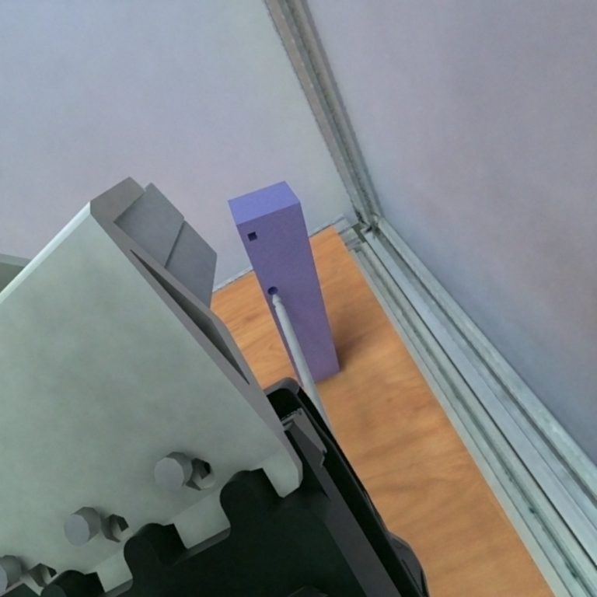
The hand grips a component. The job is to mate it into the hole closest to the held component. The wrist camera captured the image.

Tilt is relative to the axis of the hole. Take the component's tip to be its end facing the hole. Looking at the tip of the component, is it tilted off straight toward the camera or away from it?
Toward
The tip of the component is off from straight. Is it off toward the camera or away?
toward
